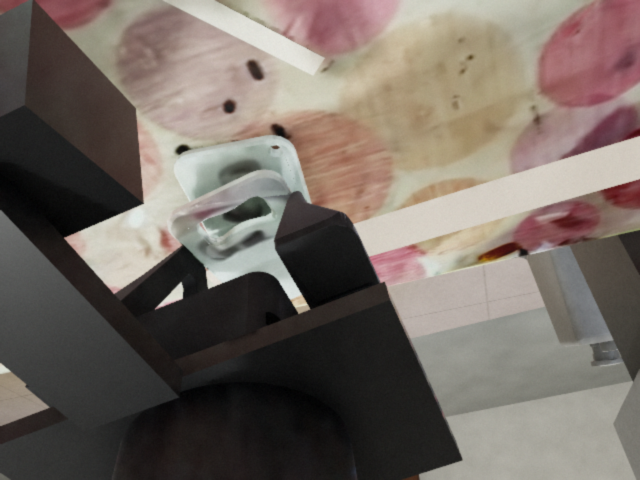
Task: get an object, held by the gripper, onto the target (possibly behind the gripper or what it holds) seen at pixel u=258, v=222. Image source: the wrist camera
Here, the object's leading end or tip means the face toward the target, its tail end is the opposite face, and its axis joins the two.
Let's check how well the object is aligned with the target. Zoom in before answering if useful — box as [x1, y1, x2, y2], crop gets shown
[90, 90, 370, 370]
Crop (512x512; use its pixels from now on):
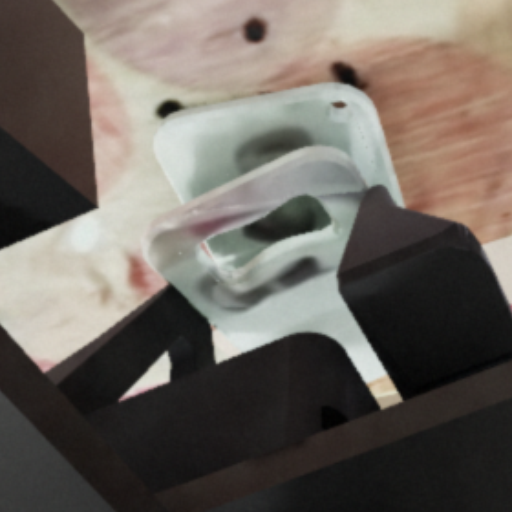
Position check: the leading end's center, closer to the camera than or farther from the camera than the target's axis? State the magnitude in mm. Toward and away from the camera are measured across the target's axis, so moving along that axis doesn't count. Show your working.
Leading end at (314, 285), target at (307, 242)
Gap along the axis ≈ 8.4 mm
Pushed straight on, it lands at (314, 258)
Its miss has a component of 15.9 px farther from the camera
Scale that way ≈ 2.71 px/mm
Offset = 15.9 / 2.71 = 5.9 mm
Final answer: Farther, 5.9 mm
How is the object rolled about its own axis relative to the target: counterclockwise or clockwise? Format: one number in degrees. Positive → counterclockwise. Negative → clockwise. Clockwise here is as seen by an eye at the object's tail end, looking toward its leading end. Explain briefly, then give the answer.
Across its leading end, its midline runs from (224, 327) to (406, 242)
Matched to the target, that would run from (217, 318) to (411, 252)
So it's rolled about 9° counterclockwise
Final answer: 9
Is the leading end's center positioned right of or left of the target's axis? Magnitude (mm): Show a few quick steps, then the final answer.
Leading end at (314, 285), target at (307, 242)
Gap along the axis ≈ 8.4 mm
Pushed straight on, it lands at (314, 258)
Its miss has a component of 8.1 px right
Scale that way ≈ 4.16 px/mm
Offset = 8.1 / 4.16 = 1.9 mm
Final answer: Right, 1.9 mm
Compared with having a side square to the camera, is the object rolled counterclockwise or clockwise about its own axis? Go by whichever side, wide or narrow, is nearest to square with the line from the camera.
Counterclockwise
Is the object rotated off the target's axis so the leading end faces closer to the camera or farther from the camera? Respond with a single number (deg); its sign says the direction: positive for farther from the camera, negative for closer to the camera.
1
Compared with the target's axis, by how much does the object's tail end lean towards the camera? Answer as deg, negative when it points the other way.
1
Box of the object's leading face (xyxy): [122, 127, 461, 400]
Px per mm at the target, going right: 4.2
